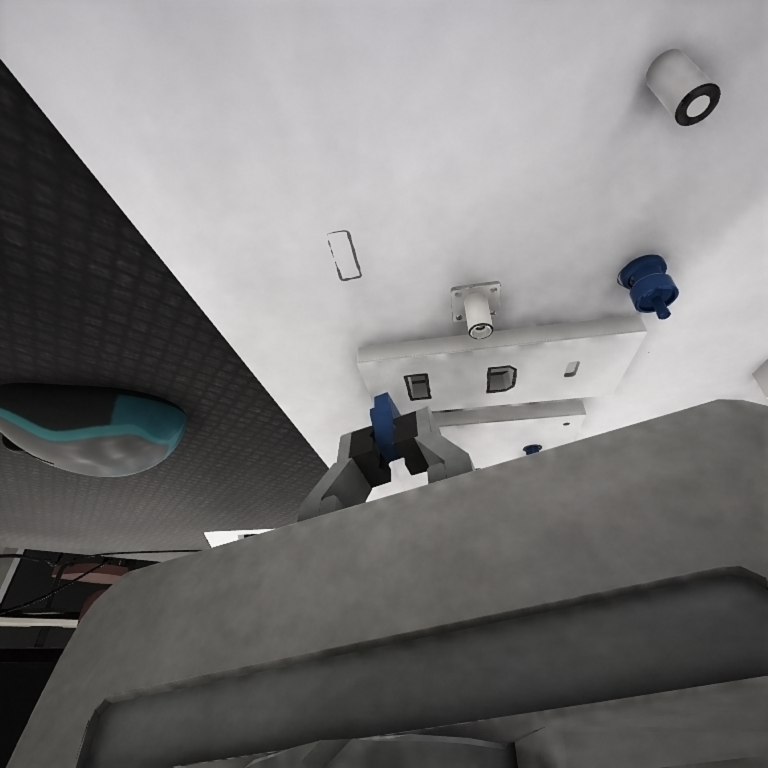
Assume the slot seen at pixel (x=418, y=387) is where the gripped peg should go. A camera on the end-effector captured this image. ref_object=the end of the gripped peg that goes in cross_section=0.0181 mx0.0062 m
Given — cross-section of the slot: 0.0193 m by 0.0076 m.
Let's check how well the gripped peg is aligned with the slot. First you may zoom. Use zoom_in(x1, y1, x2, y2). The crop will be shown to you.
zoom_in(300, 310, 480, 490)
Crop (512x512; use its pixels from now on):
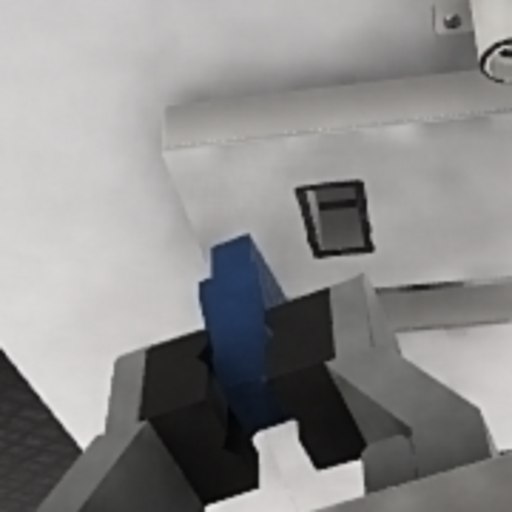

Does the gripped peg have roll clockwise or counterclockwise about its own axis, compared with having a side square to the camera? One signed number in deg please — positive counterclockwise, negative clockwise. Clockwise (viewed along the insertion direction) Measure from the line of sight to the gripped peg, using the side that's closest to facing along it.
22

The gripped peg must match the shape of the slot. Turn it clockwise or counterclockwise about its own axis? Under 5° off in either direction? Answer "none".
Clockwise

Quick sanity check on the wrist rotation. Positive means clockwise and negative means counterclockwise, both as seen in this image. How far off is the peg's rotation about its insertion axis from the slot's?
-14°

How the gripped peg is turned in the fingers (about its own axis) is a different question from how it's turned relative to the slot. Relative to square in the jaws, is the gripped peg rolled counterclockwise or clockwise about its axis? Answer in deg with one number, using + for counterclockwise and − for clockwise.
1

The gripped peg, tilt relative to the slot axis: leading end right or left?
Left

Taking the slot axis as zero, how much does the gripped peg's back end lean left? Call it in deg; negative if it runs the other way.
-3

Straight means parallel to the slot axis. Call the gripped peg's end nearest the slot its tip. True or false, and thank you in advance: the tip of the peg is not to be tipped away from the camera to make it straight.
True

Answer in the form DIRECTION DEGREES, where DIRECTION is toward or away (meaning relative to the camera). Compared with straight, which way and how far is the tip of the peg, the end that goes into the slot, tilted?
away 21

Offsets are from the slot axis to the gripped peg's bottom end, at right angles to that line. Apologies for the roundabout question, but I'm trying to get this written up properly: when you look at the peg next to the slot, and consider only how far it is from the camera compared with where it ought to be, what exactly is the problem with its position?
It's too close to the camera
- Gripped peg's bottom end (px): (254, 282)
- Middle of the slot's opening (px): (336, 221)
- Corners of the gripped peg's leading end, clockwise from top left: (210, 247), (248, 232), (296, 315), (260, 328)
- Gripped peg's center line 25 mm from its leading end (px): (262, 401)
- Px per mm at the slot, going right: 6.3
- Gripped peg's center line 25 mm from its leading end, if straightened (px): (257, 437)
